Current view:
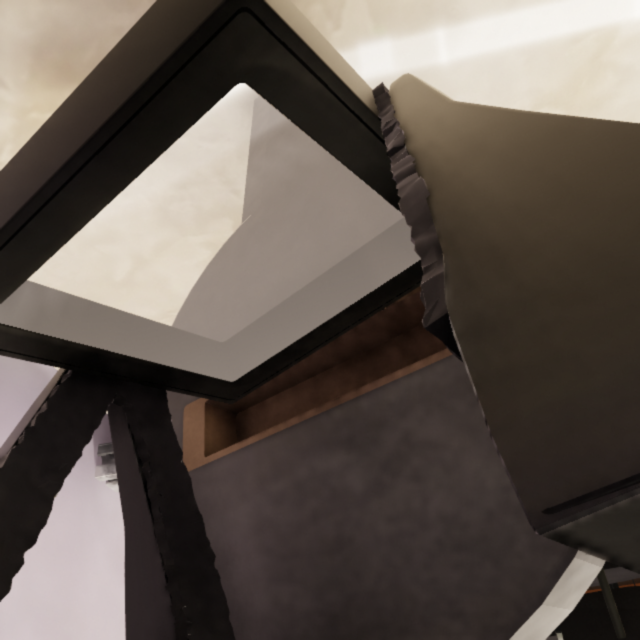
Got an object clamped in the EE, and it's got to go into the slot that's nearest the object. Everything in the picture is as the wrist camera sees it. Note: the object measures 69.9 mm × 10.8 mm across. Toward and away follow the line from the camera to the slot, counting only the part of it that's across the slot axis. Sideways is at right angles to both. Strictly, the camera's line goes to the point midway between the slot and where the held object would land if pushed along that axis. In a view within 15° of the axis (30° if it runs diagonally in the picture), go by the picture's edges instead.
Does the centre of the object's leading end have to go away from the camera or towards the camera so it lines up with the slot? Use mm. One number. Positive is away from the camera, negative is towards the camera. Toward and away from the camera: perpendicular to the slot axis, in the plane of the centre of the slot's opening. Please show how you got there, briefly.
Leading end at (341, 310), slot at (314, 375)
Gap along the axis ≈ 11.0 mm
Pushed straight in, it lands at (370, 329)
Its miss has a component of 24.8 px towards the camera
Scale that way ≈ 3.13 px/mm
Offset = 24.8 / 3.13 = 7.9 mm
So: 7.9

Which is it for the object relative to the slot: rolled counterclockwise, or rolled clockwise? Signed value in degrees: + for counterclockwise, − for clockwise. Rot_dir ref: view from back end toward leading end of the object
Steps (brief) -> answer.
Across its leading end, its midline runs from (227, 384) to (484, 217)
Matched to the slot, that would run from (224, 370) to (491, 232)
So it's rolled about 6° counterclockwise
So: 6

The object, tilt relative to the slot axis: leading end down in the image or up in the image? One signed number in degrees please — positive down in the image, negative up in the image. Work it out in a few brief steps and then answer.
Leading end at (341, 310)
50 mm back along its center line: (159, 221)
If it were straight, that would be at (154, 183)
The difference has a component of 31.8 px down in the image
At about 6.47 px/mm, that's 31.8 / 6.47 = 4.9 mm
Its back end leans asin(4.9 / 50) = 6° that way, so its leading end points up in the image
So: -6

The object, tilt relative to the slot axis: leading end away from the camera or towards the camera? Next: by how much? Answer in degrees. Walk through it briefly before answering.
Leading end at (341, 310)
50 mm back along its center line: (159, 221)
If it were straight, that would be at (154, 183)
The difference has a component of 19.9 px towards the camera
At about 2.86 px/mm, that's 19.9 / 2.86 = 7.0 mm
Its back end leans asin(7.0 / 50) = 8° that way, so its leading end points away from the camera
So: away, 8°

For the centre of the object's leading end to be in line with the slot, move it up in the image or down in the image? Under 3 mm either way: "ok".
down

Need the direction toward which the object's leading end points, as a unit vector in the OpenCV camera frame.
[0.58, 0.25, 0.78]
